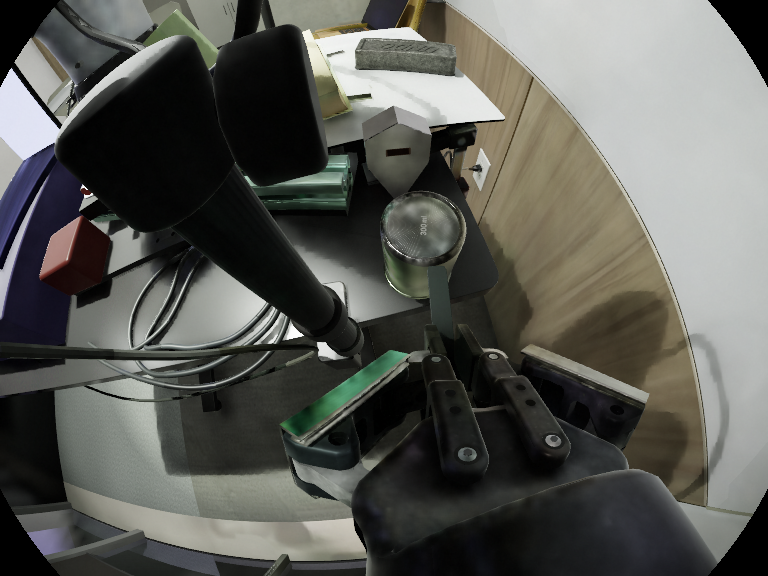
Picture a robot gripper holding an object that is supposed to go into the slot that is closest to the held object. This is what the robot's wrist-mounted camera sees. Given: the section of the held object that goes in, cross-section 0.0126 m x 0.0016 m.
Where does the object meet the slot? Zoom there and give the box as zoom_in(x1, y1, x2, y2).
zoom_in(300, 110, 540, 350)
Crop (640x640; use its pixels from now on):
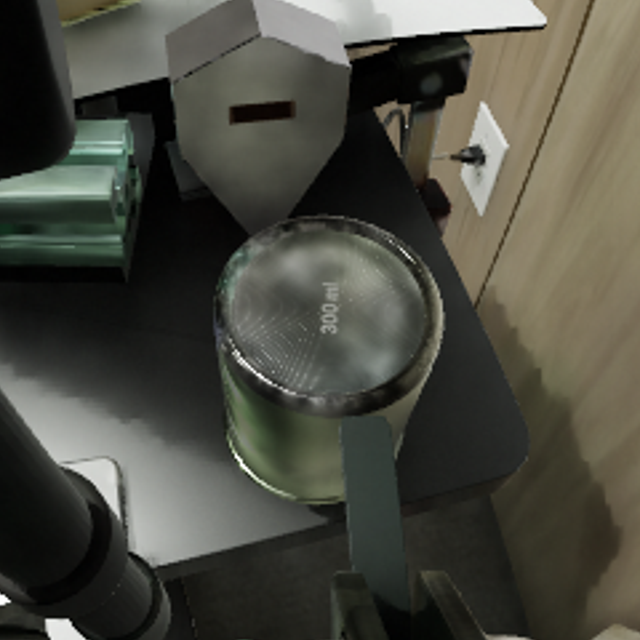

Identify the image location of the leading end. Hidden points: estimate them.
[363, 416]

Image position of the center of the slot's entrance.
[262, 112]

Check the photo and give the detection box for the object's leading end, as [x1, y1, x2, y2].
[340, 415, 387, 418]

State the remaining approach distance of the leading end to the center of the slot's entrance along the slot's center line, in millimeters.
107 mm

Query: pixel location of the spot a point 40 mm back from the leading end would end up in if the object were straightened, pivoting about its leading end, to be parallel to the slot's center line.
[394, 579]

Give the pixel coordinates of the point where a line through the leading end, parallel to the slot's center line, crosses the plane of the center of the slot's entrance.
[293, 107]

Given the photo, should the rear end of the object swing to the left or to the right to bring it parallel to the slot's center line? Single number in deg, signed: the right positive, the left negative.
5

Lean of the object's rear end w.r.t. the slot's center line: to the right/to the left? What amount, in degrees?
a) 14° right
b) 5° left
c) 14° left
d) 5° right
b

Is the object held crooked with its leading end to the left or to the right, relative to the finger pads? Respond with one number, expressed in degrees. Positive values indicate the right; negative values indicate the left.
-2

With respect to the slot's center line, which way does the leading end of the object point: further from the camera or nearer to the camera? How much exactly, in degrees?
Nearer, 2°
